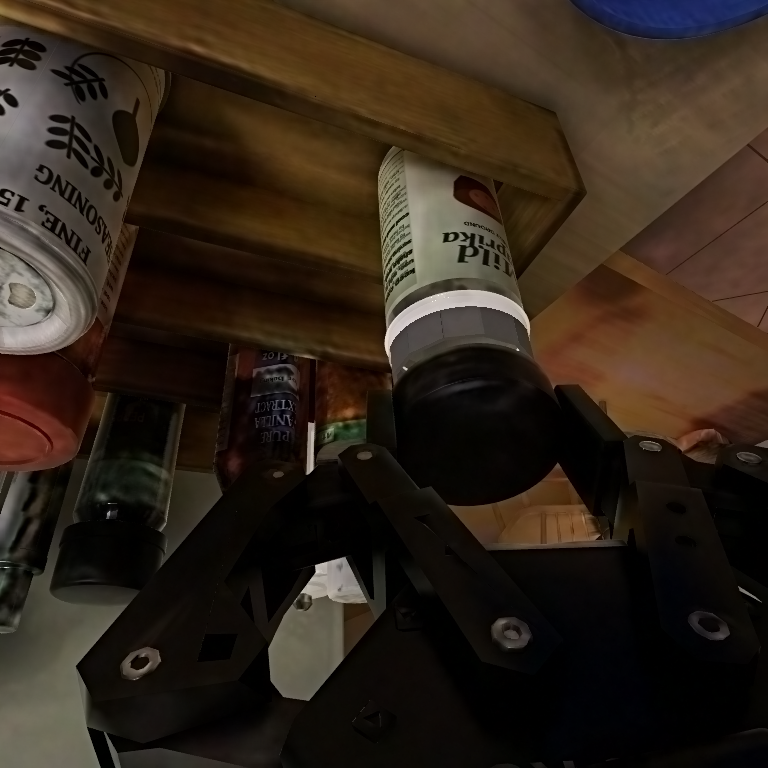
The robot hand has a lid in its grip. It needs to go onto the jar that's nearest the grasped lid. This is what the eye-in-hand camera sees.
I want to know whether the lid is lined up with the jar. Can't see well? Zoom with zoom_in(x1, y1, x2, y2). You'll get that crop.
zoom_in(340, 250, 600, 510)
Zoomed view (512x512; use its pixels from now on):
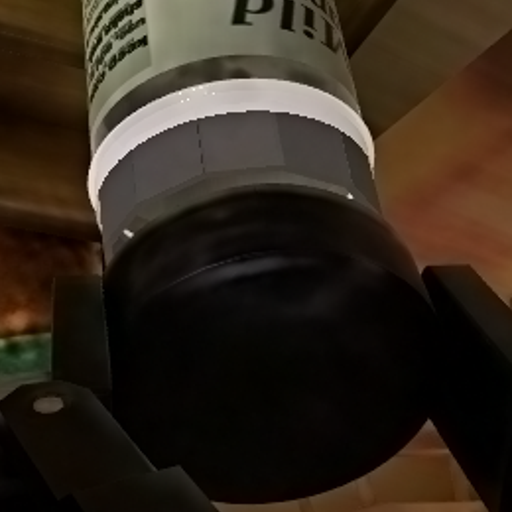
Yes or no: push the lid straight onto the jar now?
No. Swing the lid's back end 3.0° to the left and 18.2° further from the camera, pivoting on its leading end. Then guide it straight on.
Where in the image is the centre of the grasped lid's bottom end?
[254, 319]
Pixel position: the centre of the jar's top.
[241, 253]
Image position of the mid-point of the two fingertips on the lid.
[254, 320]
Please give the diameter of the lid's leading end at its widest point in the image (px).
334
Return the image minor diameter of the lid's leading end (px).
247
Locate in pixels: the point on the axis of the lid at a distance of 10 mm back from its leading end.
[264, 363]
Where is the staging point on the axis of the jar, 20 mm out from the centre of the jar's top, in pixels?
[258, 362]
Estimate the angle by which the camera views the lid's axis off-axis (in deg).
41.7
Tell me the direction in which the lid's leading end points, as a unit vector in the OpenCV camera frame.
[-0.04, -0.61, 0.79]
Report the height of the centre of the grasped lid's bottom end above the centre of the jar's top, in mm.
13
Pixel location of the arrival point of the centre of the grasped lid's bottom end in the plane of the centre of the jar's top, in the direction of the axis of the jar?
[243, 252]
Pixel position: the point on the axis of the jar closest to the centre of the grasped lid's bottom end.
[251, 320]
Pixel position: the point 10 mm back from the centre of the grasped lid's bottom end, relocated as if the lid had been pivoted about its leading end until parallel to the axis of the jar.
[263, 376]
